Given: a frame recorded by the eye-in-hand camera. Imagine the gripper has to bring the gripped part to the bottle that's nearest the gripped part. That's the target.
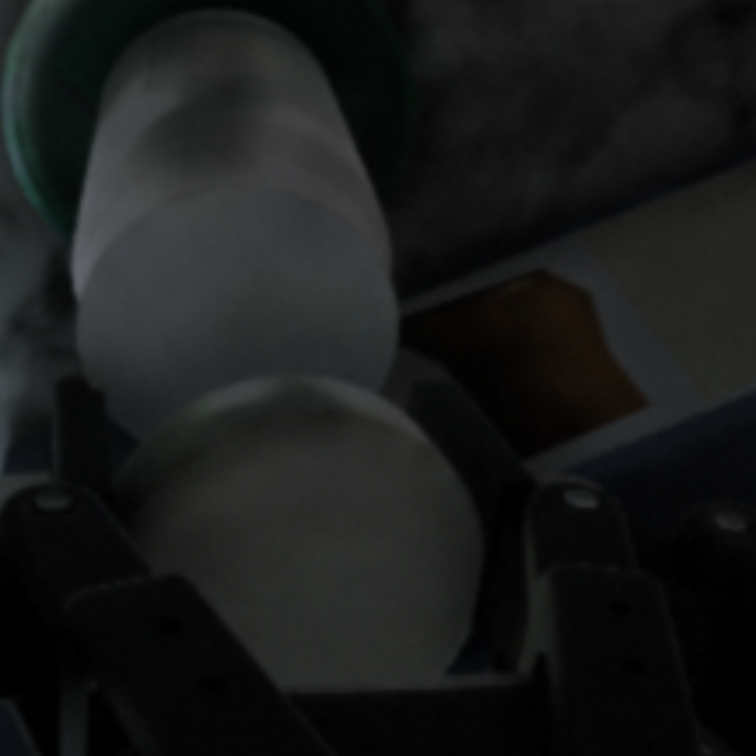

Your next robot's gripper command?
Tilt the gripped part's back end 8.3° left and 12.2° to the far side, pivoting on its leading end. Shift the gripped part 2.8 mm left and 23.8 mm to the near side. Then slide it straight on.
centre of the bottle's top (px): (238, 337)
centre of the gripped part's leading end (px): (279, 550)
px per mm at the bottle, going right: 7.5
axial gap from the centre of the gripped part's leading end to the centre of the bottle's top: 16.3 mm
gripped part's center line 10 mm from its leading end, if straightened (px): (283, 601)
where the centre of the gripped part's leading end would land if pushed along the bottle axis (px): (272, 477)
